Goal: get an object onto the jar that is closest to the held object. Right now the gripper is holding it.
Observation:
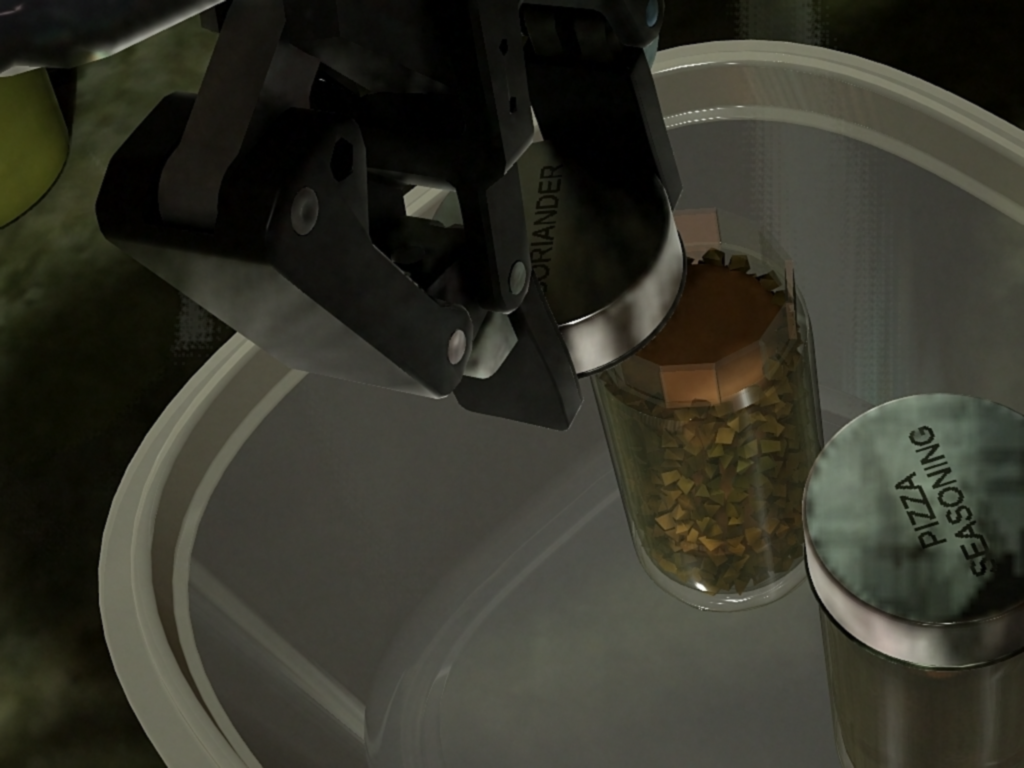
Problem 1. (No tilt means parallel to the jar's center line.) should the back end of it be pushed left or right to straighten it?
right

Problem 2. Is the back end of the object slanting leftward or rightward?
It slants leftward.

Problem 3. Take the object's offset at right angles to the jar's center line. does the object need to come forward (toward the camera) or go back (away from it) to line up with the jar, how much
forward, 3.4 mm

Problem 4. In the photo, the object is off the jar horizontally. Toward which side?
The left side

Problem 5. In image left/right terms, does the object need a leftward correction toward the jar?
No
